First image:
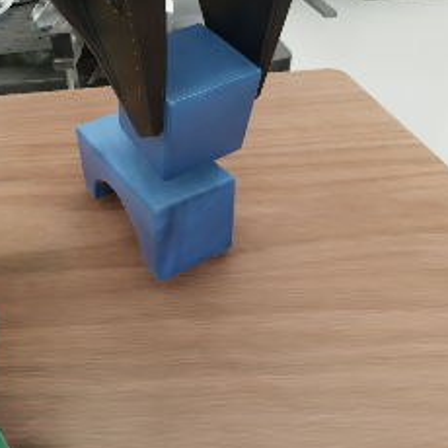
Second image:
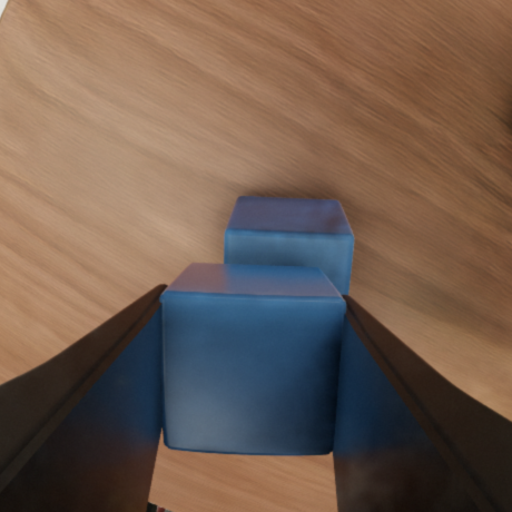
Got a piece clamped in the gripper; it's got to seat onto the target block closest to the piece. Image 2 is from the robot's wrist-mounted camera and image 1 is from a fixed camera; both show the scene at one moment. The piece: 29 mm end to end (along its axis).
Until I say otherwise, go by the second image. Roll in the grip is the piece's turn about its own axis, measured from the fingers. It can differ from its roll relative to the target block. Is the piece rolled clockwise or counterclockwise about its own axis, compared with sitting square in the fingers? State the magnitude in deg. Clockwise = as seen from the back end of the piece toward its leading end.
counterclockwise, 1°
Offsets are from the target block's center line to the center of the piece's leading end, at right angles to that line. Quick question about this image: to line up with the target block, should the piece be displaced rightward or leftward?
It should be displaced rightward.
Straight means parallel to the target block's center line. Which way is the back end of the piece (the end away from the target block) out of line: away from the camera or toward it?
Toward it
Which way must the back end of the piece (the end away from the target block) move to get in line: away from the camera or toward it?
Away from the camera
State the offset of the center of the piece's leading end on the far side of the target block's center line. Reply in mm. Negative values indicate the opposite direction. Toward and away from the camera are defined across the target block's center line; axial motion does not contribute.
-9.8
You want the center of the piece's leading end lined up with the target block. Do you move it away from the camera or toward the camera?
away
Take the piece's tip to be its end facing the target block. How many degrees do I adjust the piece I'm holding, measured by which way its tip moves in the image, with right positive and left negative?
2°
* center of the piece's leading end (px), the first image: [178, 137]
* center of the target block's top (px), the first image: [145, 147]
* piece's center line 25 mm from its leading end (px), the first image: [185, 72]
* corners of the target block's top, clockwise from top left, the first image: [73, 125], [139, 104], [238, 176], [154, 212]
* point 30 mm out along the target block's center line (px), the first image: [138, 63]
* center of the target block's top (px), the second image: [282, 350]
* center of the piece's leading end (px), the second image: [252, 328]
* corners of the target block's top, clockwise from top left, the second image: [222, 229], [356, 235], [329, 439], [224, 434]
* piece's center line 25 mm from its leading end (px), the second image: [250, 372]
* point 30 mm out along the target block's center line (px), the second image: [281, 438]
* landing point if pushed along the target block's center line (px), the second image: [254, 313]
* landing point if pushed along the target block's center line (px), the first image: [179, 154]
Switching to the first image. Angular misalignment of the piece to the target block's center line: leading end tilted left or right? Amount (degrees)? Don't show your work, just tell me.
left, 5°
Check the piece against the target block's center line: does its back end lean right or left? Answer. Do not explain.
right
